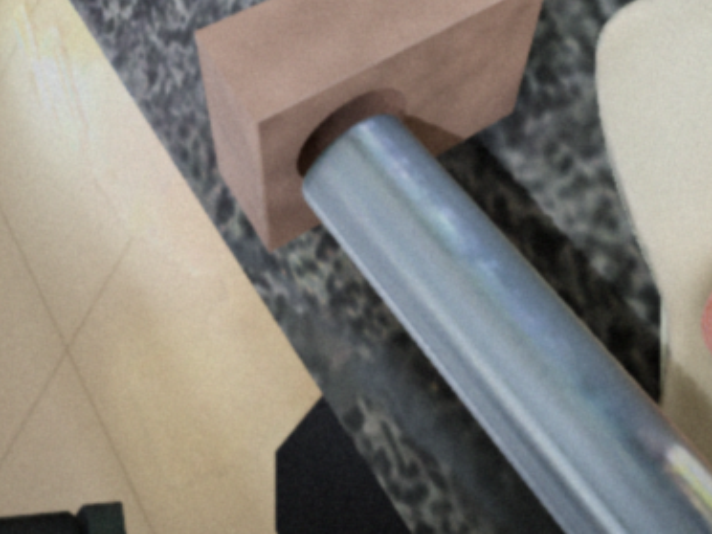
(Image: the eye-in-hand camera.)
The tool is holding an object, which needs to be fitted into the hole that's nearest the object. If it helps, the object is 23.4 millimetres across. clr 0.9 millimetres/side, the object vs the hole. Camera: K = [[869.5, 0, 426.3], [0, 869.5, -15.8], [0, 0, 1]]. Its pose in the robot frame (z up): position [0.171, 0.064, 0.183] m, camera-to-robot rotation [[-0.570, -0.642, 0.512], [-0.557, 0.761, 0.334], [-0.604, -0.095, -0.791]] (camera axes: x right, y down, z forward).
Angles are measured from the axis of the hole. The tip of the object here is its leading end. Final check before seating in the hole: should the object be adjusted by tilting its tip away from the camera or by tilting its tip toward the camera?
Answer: It should be adjusted by tilting its tip 4° away from the camera.
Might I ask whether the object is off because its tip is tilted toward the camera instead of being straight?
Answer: Yes
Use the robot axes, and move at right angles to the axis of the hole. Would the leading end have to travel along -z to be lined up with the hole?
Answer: Yes
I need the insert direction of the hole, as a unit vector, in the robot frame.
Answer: [1.00, 0.02, 0.00]
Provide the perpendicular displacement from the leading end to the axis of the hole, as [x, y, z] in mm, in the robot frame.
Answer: [0.0, -2.2, -1.6]
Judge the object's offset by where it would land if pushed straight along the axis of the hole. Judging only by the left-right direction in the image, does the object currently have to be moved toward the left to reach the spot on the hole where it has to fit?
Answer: No
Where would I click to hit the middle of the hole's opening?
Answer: (353, 135)
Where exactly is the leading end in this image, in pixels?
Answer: (350, 156)
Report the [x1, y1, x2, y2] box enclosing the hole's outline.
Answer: [296, 88, 406, 180]
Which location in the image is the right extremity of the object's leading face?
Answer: (397, 116)
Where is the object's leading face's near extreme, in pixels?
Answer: (336, 136)
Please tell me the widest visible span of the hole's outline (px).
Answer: 131 px
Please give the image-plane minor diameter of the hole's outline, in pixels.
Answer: 58 px
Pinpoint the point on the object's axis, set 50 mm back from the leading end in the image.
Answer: (530, 370)
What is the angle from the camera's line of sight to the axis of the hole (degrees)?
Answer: 63°
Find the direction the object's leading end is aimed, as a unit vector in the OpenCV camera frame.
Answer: [-0.64, -0.63, 0.45]
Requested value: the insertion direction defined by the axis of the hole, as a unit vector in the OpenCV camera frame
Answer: [-0.58, -0.63, 0.52]
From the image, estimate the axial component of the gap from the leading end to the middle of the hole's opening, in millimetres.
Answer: 3 mm
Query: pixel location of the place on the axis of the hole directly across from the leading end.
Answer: (362, 147)
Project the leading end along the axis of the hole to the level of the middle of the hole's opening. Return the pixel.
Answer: (341, 144)
